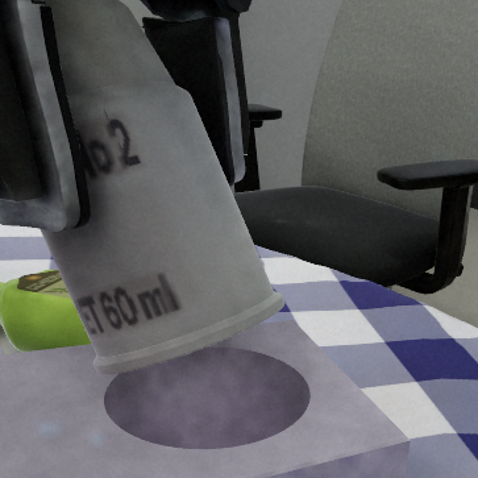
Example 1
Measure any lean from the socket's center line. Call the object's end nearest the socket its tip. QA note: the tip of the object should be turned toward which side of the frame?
Left
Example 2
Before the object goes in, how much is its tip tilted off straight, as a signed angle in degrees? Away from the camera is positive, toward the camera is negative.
-17°
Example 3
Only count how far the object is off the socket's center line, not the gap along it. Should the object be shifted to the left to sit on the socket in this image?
No
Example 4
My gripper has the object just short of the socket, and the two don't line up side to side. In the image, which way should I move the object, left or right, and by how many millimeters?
Right, 4 mm
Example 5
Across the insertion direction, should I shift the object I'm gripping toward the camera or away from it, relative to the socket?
I should shift it toward the camera.
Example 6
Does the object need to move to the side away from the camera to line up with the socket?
No
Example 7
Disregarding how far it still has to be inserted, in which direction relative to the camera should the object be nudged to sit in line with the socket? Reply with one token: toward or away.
toward
